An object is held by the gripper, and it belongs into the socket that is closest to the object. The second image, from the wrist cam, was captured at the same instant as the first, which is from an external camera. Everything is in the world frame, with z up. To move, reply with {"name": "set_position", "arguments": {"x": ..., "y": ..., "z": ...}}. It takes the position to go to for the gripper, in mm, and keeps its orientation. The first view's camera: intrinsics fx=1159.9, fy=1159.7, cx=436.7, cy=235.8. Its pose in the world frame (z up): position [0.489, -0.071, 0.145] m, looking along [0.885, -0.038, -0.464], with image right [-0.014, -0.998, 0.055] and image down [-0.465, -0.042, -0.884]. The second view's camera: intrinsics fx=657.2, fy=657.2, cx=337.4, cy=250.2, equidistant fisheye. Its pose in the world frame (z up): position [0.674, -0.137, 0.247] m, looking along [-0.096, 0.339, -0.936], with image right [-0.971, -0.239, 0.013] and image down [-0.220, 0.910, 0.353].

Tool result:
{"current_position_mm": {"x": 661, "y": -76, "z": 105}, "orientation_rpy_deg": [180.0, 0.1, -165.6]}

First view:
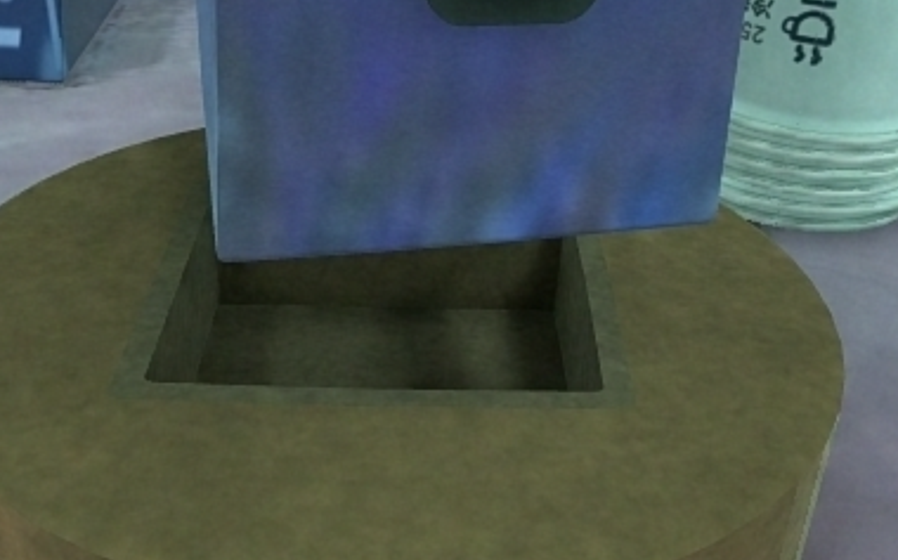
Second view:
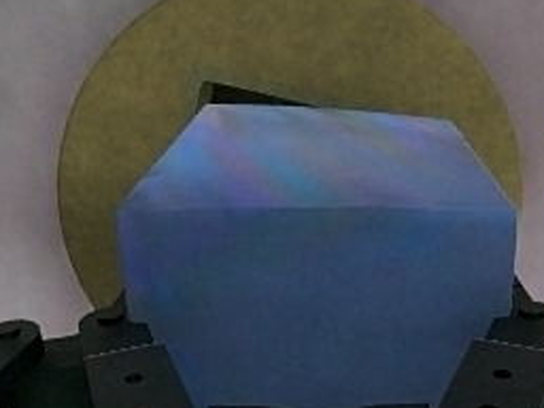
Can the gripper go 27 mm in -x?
{"name": "set_position", "arguments": {"x": 634, "y": -76, "z": 105}}
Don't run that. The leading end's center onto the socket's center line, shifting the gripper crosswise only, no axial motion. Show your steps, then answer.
Now at {"x": 661, "y": -76, "z": 105}
Move by {"x": 13, "y": 7, "z": 0}
x: 661 + 13 = 674
y: -76 + 7 = -69
z: 105 + 0 = 105
Final answer: {"name": "set_position", "arguments": {"x": 674, "y": -69, "z": 105}}
